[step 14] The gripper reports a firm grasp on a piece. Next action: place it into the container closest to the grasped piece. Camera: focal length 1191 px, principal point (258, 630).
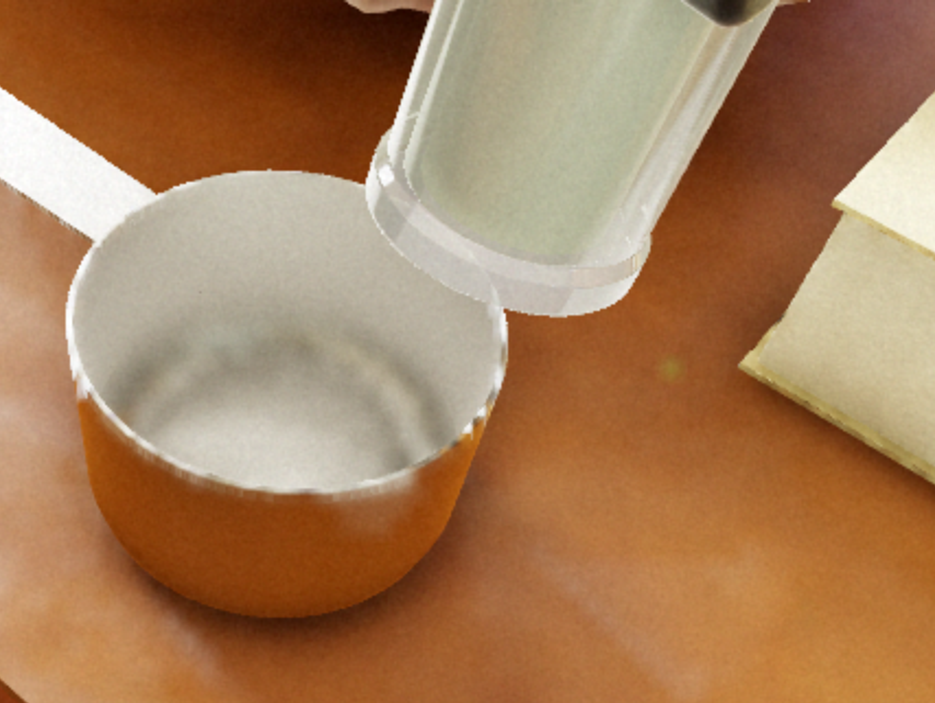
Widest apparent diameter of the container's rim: 428 px
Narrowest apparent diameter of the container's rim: 311 px
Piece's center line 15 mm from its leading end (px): (554, 103)
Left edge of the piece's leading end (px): (365, 182)
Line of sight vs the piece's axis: 61°
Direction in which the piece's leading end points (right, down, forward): [-0.22, 0.60, 0.77]
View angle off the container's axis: 46°
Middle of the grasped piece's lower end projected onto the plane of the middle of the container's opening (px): (477, 305)
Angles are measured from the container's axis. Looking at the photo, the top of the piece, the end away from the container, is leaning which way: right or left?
right
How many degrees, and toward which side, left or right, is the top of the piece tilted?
8 degrees, right
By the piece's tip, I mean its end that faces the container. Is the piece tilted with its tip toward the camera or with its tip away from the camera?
It's tilted 9° with its tip toward the camera.
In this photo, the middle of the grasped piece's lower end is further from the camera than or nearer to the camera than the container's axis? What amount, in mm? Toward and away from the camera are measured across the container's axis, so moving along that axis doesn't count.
7.8 mm further
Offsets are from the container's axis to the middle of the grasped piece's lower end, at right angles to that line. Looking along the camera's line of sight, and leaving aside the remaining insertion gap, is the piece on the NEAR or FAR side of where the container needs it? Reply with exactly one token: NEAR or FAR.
FAR
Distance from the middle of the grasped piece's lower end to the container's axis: 24.0 mm
